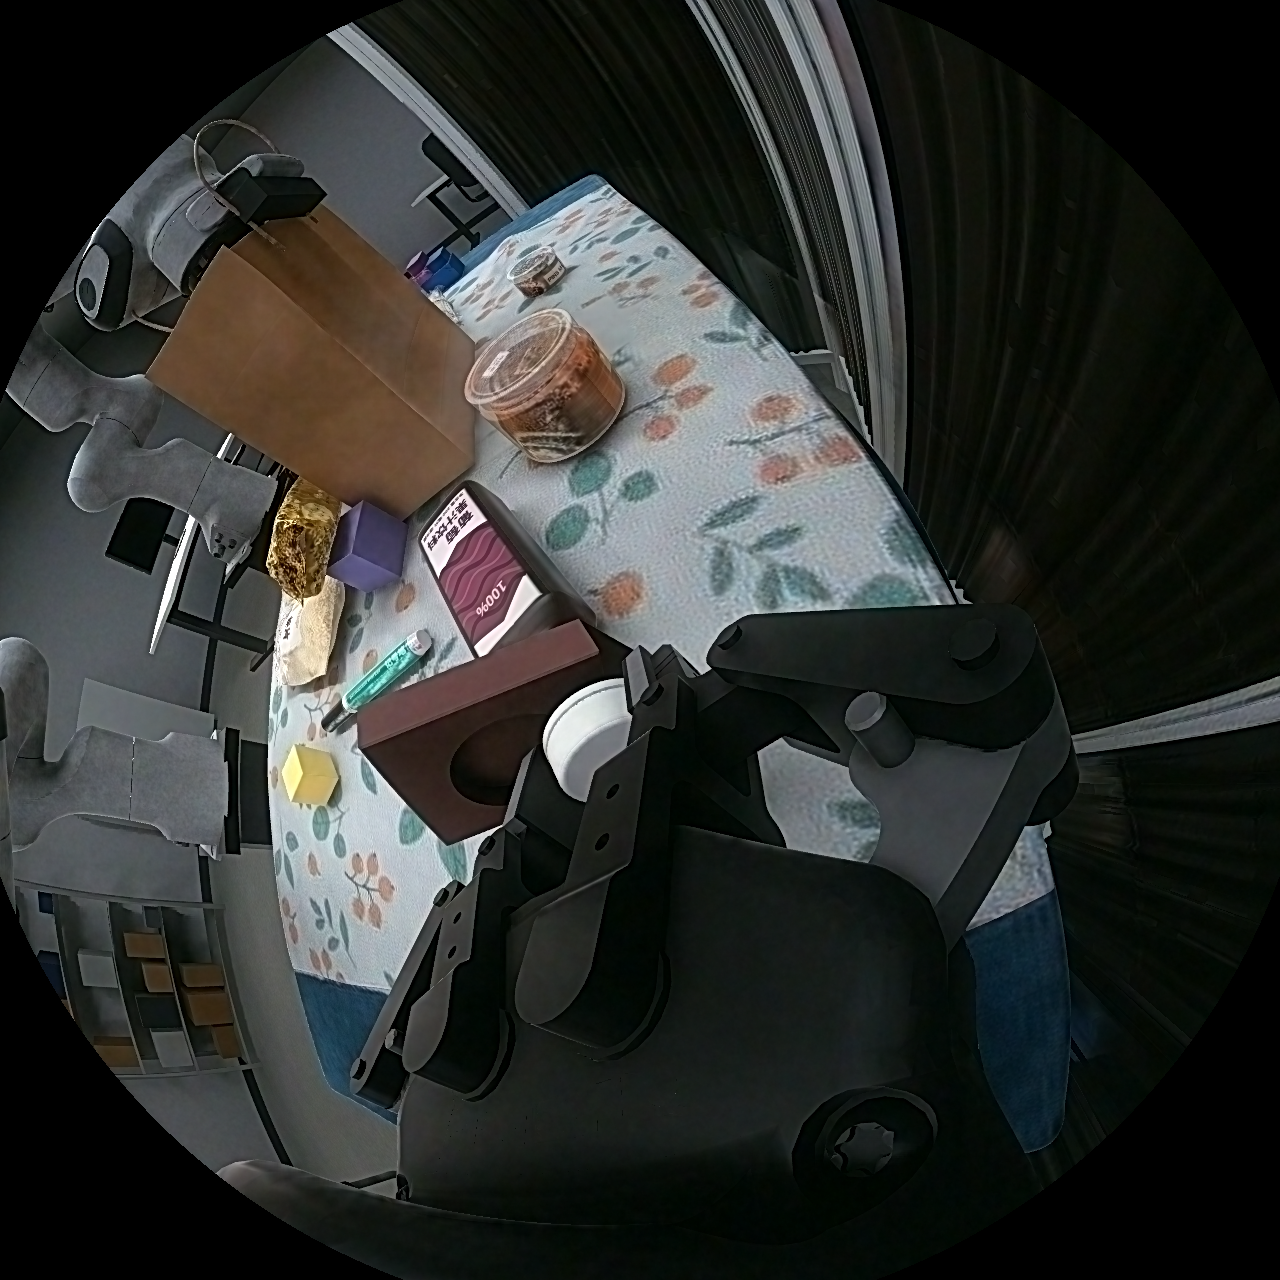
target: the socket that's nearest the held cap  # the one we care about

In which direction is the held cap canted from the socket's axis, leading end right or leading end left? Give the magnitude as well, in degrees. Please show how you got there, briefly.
Leading end at [604, 728]
10 mm back along its center line: [617, 752]
If it were straight, that would be at [618, 752]
The difference has a component of 1.4 px left
At about 3.58 px/mm, that's 1.4 / 3.58 = 0.4 mm
Its rear end leans asin(0.4 / 10) = 2° that way, so its leading end points right
So: right, 2°
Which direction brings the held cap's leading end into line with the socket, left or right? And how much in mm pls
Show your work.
Leading end at [604, 728], socket at [517, 764]
Gap along the axis ≈ 8.7 mm
Pushed straight in, it lands at [593, 708]
Its miss has a component of 92.8 px right
Scale that way ≈ 3.23 px/mm
Offset = 92.8 / 3.23 = 28.7 mm
So: left, 28.7 mm
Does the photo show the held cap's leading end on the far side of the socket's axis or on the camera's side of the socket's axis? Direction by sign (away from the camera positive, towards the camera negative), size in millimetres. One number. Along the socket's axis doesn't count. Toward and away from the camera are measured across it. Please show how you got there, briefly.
Leading end at [604, 728], socket at [517, 764]
Gap along the axis ≈ 8.7 mm
Pushed straight in, it lands at [593, 708]
Its miss has a component of 19.6 px towards the camera
Scale that way ≈ 2.08 px/mm
Offset = 19.6 / 2.08 = 9.4 mm
So: -9.4
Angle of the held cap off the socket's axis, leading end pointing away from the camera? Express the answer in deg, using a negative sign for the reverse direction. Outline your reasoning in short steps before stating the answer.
If it were straight, the held cap would be seen about 52° from end-on
It's seen about 49° from end-on
Its rear end leans 52 - 49 = 3° towards the camera, so its leading end points away from the camera
So: 3
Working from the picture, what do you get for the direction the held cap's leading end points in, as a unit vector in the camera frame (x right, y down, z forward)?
[-0.40, -0.55, 0.74]
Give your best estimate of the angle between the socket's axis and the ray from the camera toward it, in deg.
52°
